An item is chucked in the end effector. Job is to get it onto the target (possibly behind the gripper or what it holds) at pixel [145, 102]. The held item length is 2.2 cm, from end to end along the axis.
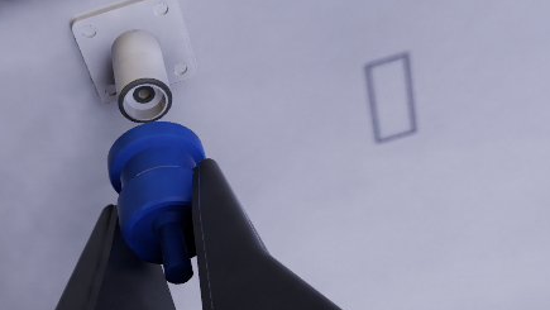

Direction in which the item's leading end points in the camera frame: [-0.13, -0.62, 0.78]
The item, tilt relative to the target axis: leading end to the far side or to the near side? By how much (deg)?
3° to the near side
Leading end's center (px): [155, 156]
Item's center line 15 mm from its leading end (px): [171, 235]
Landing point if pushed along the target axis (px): [146, 112]
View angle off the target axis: 36°
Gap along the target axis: 11 mm
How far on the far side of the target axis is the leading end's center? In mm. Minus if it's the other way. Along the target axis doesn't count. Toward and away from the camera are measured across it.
2
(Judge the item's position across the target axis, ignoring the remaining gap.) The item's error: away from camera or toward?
Away from the camera.
